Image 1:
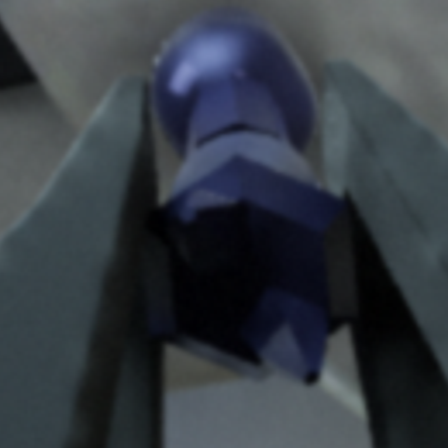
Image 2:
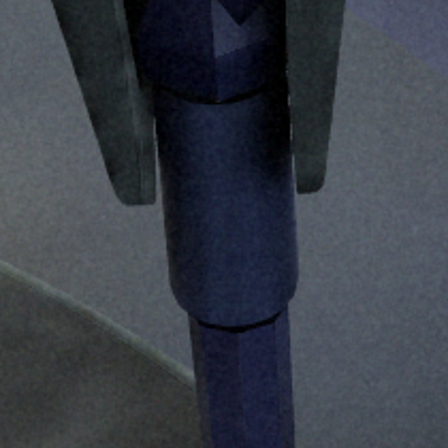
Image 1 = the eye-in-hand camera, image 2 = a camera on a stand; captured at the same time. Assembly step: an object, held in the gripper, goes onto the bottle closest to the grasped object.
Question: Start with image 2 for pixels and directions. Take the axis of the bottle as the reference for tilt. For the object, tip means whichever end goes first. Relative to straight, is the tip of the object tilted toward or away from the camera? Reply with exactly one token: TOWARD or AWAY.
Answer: AWAY
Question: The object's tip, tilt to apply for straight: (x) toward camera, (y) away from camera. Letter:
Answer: x
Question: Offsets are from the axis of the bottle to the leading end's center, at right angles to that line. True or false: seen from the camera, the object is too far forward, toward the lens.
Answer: False
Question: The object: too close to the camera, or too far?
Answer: Too far
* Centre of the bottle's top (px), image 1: (241, 176)
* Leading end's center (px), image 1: (245, 202)
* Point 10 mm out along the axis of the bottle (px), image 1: (242, 196)
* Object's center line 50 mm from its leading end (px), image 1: (248, 272)
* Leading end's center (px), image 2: (234, 280)
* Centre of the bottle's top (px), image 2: (237, 303)
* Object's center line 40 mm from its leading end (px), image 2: (218, 67)
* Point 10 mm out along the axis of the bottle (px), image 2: (234, 250)
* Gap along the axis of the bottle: 2.2 mm
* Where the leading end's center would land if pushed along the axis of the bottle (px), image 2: (235, 291)
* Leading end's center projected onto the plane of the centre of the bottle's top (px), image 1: (245, 197)
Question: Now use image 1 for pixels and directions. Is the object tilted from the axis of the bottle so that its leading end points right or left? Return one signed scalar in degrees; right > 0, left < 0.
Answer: 0
